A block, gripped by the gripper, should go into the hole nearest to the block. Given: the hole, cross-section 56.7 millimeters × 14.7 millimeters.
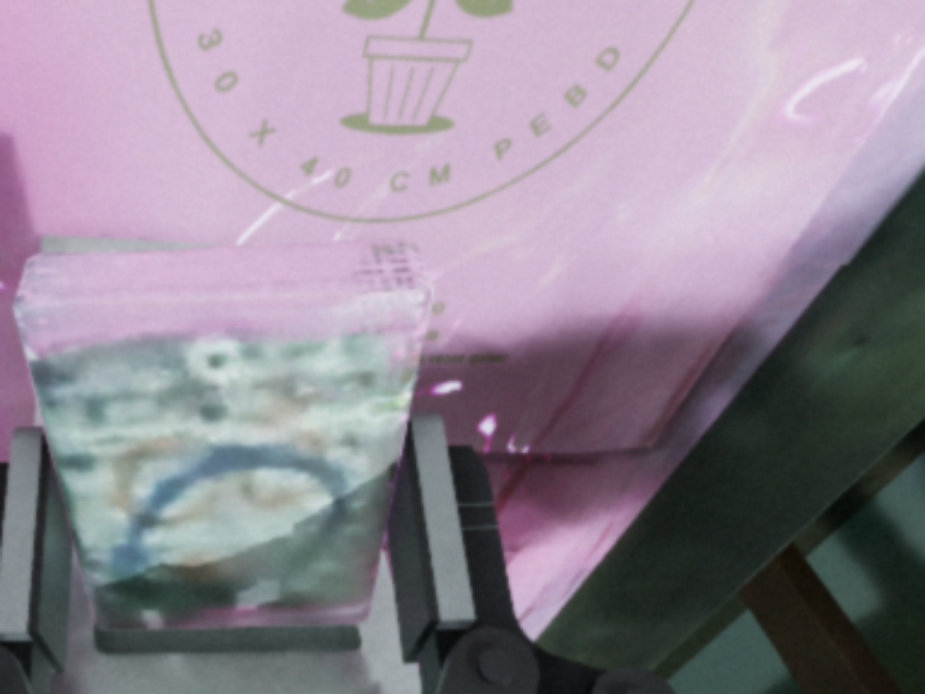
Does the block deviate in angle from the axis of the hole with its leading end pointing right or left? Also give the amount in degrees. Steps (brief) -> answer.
Leading end at x=230, y=604
50 mm back along its center line: x=225, y=431
If it were straight, that would be at x=280, y=433
The difference has a component of 52.9 px left
At about 6.11 px/mm, that's 52.9 / 6.11 = 8.7 mm
Its tail end leans asin(8.7 / 50) = 10° that way, so its leading end points right
So: 10° right

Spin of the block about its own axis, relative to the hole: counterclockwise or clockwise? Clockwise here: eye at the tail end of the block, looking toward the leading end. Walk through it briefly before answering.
Across its leading end, its midline runs from x=99, y=608 to x=364, y=600
Matched to the hole, that would run from x=98, y=618 to x=362, y=590
So it's rolled about 5° clockwise
So: Clockwise

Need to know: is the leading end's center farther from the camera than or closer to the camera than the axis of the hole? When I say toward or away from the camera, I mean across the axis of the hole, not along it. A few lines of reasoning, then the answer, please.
Leading end at x=230, y=604, hole at x=228, y=622
Gap along the axis ≈ 4.7 mm
Pushed straight in, it lands at x=227, y=616
Its miss has a component of 5.5 px farther from the camera
Scale that way ≈ 3.91 px/mm
Offset = 5.5 / 3.91 = 1.4 mm
So: Farther

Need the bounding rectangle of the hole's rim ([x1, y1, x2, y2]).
[92, 593, 364, 654]

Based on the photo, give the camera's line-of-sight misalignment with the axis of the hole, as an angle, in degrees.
34

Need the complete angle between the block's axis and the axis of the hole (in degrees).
10
